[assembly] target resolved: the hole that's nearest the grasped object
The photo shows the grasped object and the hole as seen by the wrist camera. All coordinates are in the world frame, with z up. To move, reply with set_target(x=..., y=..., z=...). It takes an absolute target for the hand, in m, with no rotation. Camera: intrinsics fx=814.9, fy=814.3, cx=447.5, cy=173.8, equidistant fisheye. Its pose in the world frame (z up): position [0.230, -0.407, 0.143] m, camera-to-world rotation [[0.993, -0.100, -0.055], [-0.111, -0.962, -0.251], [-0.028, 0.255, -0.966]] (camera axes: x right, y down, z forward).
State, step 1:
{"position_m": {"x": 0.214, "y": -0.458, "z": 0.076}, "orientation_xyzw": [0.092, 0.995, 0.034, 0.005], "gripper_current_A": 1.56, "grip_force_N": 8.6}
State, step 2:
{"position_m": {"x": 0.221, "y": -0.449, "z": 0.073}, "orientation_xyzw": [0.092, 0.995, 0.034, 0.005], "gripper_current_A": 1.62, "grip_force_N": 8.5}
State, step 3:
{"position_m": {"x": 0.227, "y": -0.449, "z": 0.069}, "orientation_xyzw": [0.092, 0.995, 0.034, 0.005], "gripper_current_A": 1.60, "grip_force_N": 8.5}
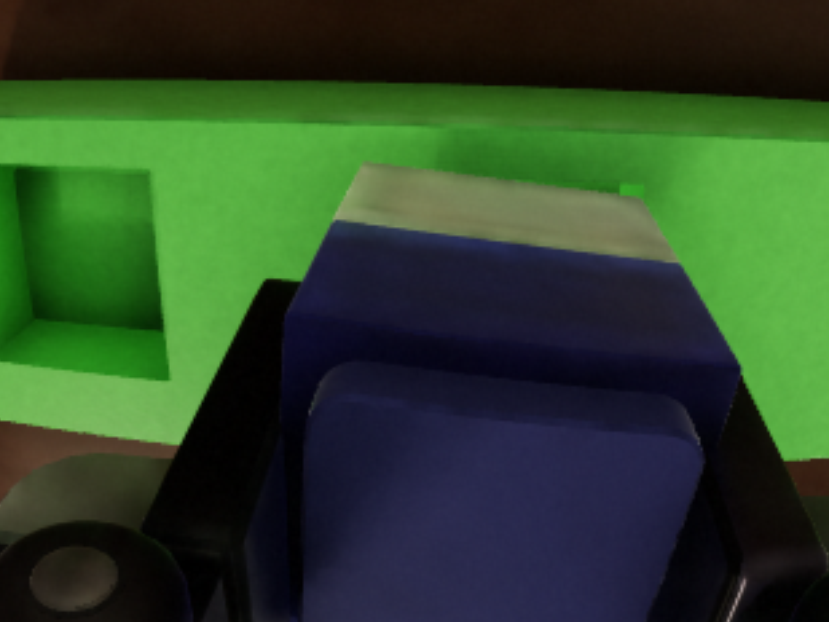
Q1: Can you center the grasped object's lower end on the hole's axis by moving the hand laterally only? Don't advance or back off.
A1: set_target(x=0.231, y=-0.457, z=0.069)
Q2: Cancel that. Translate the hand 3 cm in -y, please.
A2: set_target(x=0.227, y=-0.479, z=0.069)
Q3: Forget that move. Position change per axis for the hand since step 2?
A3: {"x": 0.006, "y": 0.000, "z": -0.004}
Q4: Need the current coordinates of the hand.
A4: {"x": 0.227, "y": -0.449, "z": 0.069}
